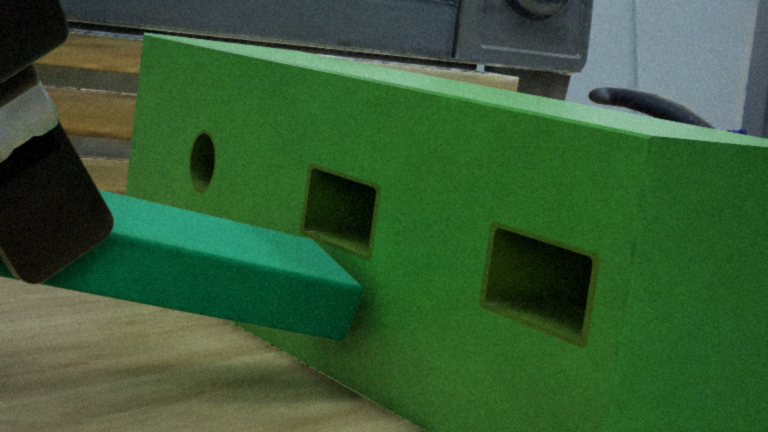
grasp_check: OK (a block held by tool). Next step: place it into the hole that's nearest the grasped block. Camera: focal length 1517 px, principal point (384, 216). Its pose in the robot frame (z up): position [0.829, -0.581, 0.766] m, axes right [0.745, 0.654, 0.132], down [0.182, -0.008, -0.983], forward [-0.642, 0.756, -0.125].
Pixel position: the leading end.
(329, 289)
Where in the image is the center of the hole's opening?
(338, 210)
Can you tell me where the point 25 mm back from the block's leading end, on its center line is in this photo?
(235, 269)
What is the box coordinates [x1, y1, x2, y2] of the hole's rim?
[303, 167, 376, 256]
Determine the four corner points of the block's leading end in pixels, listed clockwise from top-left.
(314, 238), (367, 289), (345, 344), (293, 290)
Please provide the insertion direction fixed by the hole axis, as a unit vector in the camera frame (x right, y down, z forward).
[0.85, 0.05, 0.53]
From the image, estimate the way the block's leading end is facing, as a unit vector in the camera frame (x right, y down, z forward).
[0.82, 0.21, 0.54]
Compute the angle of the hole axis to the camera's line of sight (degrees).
60
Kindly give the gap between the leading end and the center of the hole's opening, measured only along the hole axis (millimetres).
3.6
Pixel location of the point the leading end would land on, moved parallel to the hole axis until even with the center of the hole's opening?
(342, 290)
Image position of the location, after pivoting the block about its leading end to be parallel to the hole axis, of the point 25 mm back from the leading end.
(232, 287)
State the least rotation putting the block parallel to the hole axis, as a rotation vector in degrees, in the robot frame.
[9, -3, 0]
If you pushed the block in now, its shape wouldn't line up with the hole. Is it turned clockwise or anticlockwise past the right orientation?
It's turned clockwise past it.
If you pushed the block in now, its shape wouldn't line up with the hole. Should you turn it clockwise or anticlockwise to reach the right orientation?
Turn it anticlockwise.
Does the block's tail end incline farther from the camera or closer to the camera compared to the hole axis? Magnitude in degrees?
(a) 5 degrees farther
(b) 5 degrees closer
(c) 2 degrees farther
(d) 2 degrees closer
d
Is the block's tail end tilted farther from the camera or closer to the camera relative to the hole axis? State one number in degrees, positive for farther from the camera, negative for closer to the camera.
-2
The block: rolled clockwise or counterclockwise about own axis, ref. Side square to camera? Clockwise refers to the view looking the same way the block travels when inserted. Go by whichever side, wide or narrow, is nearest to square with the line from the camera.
Clockwise
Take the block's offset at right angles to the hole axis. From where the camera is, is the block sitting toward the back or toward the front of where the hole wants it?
front
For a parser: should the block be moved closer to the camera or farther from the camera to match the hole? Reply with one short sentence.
It should be moved farther from the camera.
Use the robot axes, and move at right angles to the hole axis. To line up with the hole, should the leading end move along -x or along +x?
-x
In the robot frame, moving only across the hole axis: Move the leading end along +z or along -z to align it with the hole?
+z
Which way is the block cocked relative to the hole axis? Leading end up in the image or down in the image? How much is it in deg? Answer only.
9 degrees down
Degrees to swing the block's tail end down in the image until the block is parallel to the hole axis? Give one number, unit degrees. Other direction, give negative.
9
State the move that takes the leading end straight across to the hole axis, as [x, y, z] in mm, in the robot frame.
[-6.3, 2.0, 17.8]
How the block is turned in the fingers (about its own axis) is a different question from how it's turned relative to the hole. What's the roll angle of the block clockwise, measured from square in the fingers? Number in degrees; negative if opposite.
13
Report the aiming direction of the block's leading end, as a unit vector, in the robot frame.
[0.30, 0.94, -0.16]
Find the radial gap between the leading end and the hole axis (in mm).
19.0
